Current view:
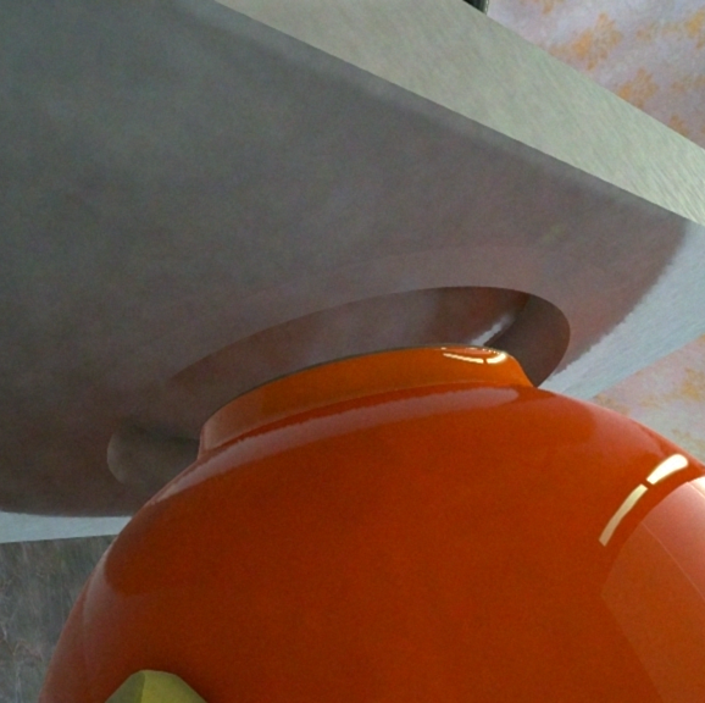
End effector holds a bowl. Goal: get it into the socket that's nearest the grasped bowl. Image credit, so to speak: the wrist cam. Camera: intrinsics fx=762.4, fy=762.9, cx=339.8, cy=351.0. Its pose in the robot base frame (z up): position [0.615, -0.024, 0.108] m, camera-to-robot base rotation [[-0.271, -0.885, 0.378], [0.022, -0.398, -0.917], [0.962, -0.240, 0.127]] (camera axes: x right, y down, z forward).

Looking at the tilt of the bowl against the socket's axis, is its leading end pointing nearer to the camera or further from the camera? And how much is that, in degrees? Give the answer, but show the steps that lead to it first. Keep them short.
If it were straight, the bowl would be seen about 69° from end-on
It's seen about 74° from end-on
Its back end leans 74 - 69 = 5° further from the camera, so its leading end points nearer to the camera
=> 5° nearer
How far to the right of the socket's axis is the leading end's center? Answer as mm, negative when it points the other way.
2.9
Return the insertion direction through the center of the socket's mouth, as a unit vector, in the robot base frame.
[1.00, -0.05, 0.00]
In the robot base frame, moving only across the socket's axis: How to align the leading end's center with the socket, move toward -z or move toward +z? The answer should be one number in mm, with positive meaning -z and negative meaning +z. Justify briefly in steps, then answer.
Move to the right ≈ -2.9 mm, along [0.01, 0.13, 0.99]
Move further from the camera ≈ 11.5 mm, along [-0.05, -0.99, 0.13]
z: -2.9 × 0.99 + 11.5 × 0.13 = -1.4 mm
=> 1.4
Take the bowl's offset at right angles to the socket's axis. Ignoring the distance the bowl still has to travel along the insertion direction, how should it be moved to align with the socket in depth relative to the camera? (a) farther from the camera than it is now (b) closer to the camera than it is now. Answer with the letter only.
a
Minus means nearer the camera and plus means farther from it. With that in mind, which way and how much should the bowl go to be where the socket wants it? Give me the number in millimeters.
+11.5 mm
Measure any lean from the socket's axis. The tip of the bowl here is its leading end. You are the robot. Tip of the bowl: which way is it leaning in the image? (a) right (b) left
a
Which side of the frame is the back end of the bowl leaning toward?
Left
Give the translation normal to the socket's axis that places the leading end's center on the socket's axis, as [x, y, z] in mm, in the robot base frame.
[-0.6, -11.8, -1.4]
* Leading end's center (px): (361,405)
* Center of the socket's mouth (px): (346,417)
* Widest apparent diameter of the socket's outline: 481 px
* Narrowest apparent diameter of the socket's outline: 172 px
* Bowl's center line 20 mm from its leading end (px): (386,524)
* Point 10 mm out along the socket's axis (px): (362,467)
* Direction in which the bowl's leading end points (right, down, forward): [-0.20, -0.92, 0.35]
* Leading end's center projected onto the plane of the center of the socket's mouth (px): (356,389)
